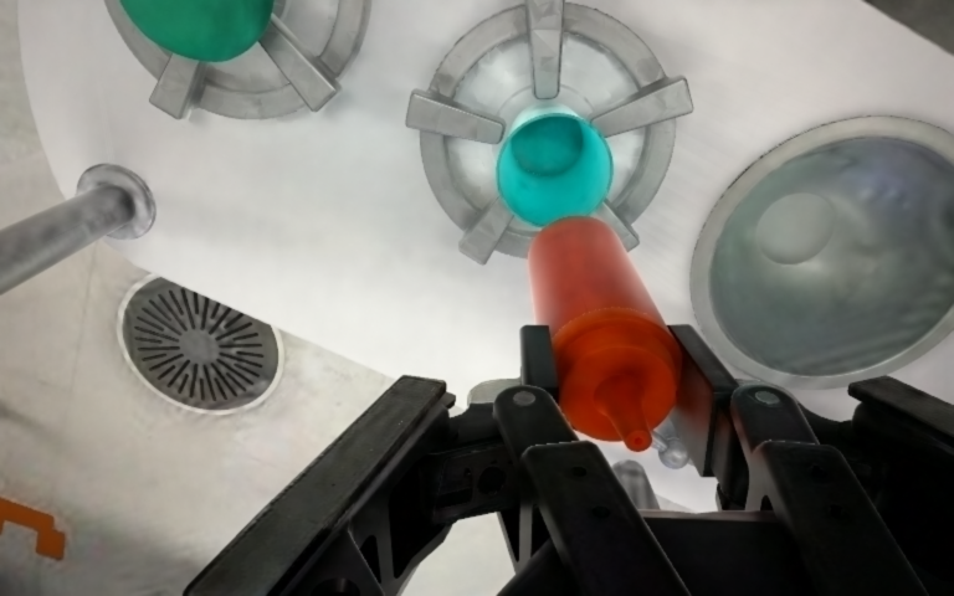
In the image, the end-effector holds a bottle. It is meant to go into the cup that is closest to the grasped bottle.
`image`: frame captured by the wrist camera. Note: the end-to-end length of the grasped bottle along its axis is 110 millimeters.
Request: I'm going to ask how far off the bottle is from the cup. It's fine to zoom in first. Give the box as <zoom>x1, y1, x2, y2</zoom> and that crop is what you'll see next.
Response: <zoom>250, 20, 800, 570</zoom>
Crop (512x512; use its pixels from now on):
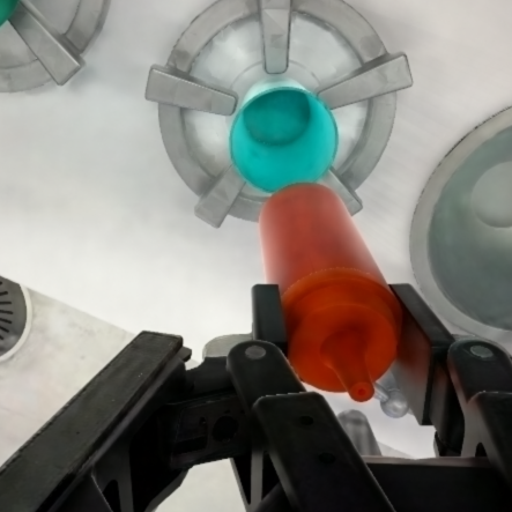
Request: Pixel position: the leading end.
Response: (302, 222)
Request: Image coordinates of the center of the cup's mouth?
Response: (283, 143)
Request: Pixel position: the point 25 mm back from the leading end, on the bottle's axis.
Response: (308, 250)
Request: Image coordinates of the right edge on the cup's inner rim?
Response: (335, 129)
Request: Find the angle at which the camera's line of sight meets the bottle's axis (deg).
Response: 24°
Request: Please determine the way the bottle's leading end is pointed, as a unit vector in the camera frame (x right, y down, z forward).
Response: [0.06, -0.45, 0.89]
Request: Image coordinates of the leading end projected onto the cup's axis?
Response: (289, 170)
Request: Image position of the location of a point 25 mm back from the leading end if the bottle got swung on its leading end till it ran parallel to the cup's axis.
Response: (308, 248)
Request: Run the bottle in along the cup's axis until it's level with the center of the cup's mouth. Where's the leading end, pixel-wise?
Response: (294, 188)
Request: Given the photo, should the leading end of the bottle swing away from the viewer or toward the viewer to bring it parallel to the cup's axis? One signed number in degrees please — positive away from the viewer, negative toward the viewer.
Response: +2
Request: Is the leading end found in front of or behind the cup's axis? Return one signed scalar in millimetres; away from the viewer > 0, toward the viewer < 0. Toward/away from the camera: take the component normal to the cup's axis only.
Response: +22
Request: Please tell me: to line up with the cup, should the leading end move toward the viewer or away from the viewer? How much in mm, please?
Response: Toward, 22 mm
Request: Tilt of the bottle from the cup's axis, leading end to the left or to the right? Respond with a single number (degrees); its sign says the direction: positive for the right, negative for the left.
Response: +1
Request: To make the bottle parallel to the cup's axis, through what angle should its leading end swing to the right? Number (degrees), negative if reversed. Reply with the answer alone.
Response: -1
